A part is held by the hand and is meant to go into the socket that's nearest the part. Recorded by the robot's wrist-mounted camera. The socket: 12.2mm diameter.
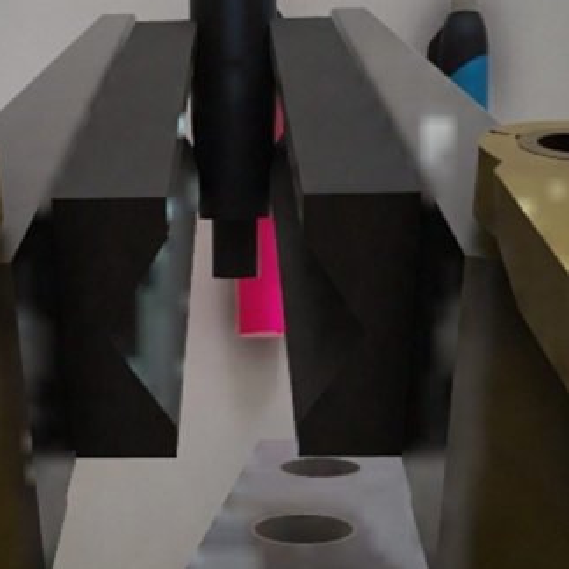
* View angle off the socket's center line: 73°
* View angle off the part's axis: 85°
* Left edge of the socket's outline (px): [253, 528]
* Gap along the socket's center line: 31.1 mm
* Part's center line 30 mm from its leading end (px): [233, 34]

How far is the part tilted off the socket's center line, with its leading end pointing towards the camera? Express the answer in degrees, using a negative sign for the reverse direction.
-2
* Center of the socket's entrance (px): [303, 528]

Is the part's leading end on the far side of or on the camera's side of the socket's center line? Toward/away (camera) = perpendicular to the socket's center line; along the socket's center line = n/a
Far side

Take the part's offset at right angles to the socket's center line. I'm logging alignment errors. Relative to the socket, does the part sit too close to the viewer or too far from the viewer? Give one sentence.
It sits too far from the viewer.
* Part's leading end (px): [235, 277]
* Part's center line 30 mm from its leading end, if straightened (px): [229, 35]
